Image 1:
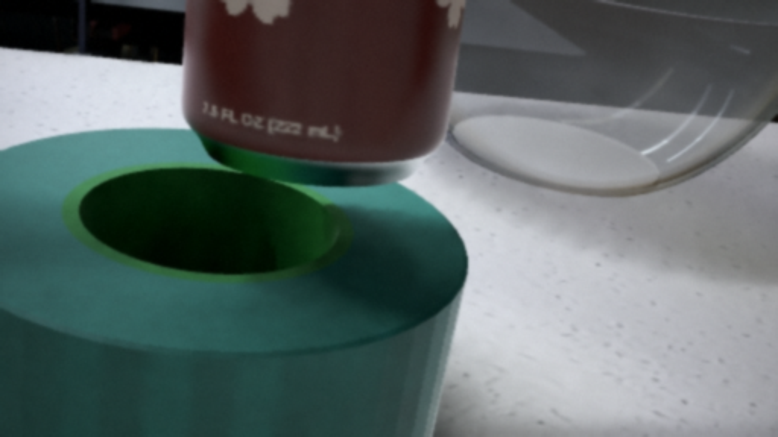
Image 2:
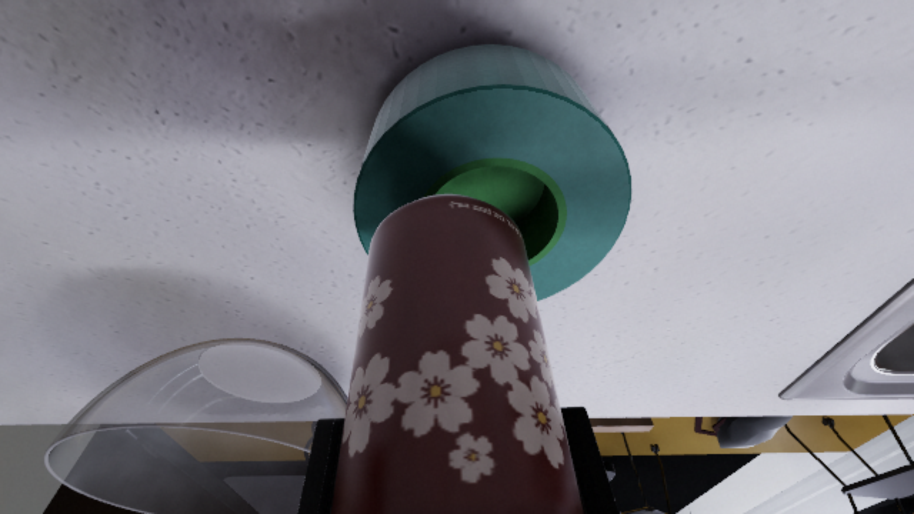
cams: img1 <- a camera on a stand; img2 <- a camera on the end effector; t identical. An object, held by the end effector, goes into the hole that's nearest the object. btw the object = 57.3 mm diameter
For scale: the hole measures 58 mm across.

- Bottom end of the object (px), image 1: (311, 157)
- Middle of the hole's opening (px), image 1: (212, 215)
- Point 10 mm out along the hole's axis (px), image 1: (216, 174)
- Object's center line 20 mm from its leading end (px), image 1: (320, 66)
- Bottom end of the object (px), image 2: (447, 239)
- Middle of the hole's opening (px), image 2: (491, 225)
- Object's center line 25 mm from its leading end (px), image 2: (448, 291)
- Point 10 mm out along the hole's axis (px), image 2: (493, 239)
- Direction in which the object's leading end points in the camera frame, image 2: [-0.04, -0.75, 0.66]
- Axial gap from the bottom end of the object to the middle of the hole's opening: 18.6 mm
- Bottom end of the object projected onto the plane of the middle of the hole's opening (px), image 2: (446, 211)
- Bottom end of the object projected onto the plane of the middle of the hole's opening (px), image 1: (301, 233)
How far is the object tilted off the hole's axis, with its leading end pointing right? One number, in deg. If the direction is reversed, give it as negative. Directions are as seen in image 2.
-0.8
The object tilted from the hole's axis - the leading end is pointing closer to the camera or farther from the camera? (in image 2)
Closer
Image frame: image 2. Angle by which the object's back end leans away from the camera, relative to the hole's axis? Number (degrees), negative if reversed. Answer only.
5.5
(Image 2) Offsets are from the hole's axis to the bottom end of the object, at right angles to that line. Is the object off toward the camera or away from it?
toward
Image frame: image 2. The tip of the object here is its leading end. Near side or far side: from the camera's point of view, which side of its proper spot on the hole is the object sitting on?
Near side
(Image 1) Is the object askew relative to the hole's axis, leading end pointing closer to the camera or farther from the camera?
Closer
